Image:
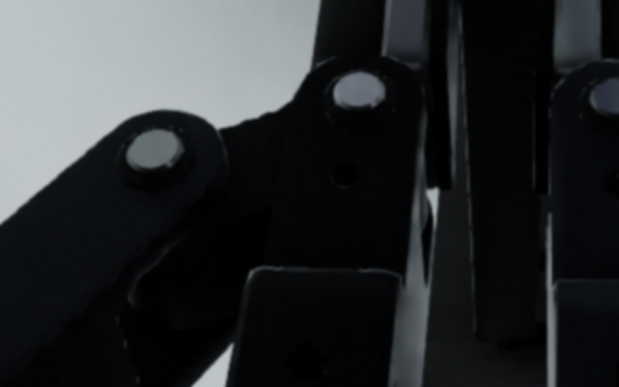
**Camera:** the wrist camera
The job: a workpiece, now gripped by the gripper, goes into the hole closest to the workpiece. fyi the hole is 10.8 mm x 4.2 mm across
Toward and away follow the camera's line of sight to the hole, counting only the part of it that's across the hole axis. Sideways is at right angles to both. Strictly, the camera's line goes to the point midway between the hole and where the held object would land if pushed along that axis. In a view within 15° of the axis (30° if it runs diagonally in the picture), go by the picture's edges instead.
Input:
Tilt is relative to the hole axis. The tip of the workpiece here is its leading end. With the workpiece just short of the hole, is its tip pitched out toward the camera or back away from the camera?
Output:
Back away from the camera
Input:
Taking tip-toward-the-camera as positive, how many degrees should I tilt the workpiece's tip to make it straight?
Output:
6 degrees
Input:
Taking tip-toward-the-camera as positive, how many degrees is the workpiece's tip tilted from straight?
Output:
-6 degrees
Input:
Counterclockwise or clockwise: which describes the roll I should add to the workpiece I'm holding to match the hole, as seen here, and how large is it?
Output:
Clockwise, 8°.
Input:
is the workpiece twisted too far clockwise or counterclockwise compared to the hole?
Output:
counterclockwise
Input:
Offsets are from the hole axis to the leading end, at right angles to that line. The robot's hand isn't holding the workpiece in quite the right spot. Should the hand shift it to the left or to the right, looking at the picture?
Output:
It should shift it to the right.
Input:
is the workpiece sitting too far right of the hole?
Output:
no
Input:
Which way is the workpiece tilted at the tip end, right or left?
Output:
Left
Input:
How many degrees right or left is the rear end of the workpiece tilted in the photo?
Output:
14° right.
